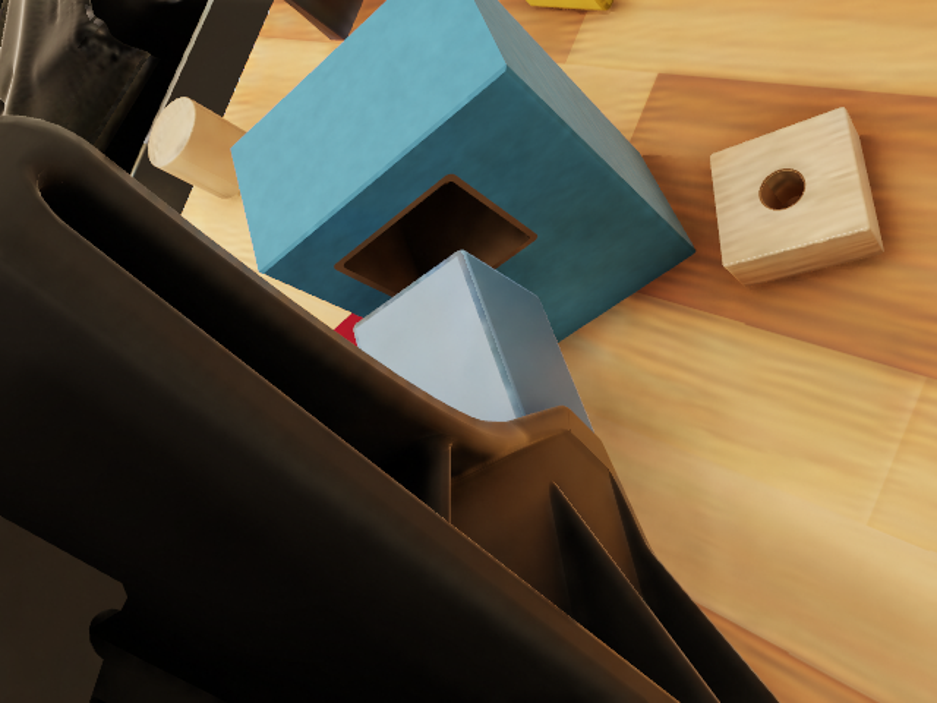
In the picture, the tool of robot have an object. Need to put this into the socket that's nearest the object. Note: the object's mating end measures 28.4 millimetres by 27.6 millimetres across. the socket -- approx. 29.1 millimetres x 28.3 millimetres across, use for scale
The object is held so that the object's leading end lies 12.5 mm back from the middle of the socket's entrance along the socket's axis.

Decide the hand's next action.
Move the object 2 mm to the right and 2 mm nearer to the camera. Then guide it straight in.
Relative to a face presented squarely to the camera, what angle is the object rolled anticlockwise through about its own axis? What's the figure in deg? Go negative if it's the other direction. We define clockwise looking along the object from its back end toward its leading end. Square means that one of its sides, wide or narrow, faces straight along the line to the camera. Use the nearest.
+27.6
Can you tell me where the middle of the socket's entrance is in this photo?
(439, 251)
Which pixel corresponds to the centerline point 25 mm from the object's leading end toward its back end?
(484, 418)
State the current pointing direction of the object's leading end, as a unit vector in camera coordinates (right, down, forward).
[-0.28, -0.82, 0.49]
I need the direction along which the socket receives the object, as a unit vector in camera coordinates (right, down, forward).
[-0.30, -0.81, 0.50]
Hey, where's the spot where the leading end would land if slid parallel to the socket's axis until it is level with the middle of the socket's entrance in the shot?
(430, 261)
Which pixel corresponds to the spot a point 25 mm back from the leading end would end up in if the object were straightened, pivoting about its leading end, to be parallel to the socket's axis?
(486, 416)
